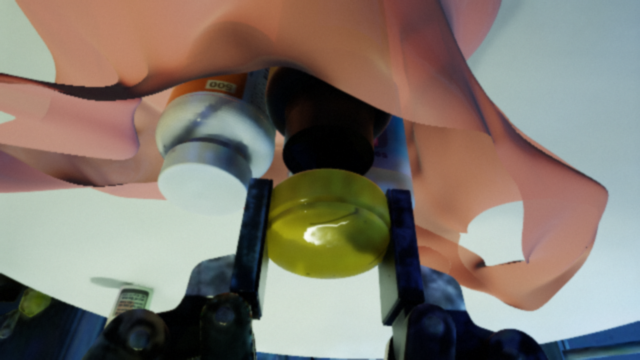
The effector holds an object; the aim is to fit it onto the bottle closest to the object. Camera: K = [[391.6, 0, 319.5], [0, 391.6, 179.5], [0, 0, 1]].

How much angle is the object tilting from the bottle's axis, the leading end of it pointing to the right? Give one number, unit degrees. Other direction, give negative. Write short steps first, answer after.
Leading end at (327, 210)
10 mm back along its center line: (326, 236)
If it were straight, that would be at (326, 237)
The difference has a component of 0.5 px to the right
At about 3.18 px/mm, that's 0.5 / 3.18 = 0.2 mm
Its tail end leans asin(0.2 / 10) = 1° that way, so its leading end points to the left
Final answer: -1
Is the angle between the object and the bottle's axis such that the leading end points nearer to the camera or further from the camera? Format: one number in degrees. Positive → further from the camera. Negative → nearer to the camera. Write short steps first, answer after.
If it were straight, the object would be seen about 57° from end-on
It's seen about 52° from end-on
Its tail end leans 57 - 52 = 5° nearer to the camera, so its leading end points further from the camera
Final answer: 5
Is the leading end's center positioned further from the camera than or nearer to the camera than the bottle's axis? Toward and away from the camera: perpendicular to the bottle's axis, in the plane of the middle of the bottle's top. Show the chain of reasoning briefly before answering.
Leading end at (327, 210), bottle at (328, 157)
Gap along the axis ≈ 17.3 mm
Pushed straight on, it lands at (328, 170)
Its miss has a component of 12.6 px further from the camera
Scale that way ≈ 1.84 px/mm
Offset = 12.6 / 1.84 = 6.8 mm
Final answer: Further
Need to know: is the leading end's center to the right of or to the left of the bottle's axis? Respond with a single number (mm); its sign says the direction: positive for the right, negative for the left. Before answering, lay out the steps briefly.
Leading end at (327, 210), bottle at (328, 157)
Gap along the axis ≈ 17.3 mm
Pushed straight on, it lands at (328, 170)
Its miss has a component of 0.5 px to the right
Scale that way ≈ 2.85 px/mm
Offset = 0.5 / 2.85 = 0.2 mm
Final answer: 0.2
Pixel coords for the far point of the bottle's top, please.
(327, 185)
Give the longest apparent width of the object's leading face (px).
122 px
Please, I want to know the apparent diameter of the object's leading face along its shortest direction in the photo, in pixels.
76 px
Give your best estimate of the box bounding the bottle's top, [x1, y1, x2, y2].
[282, 124, 374, 185]
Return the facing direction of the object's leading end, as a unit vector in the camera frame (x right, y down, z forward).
[0.02, -0.73, 0.68]
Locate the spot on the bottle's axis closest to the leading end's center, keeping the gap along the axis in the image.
(326, 199)
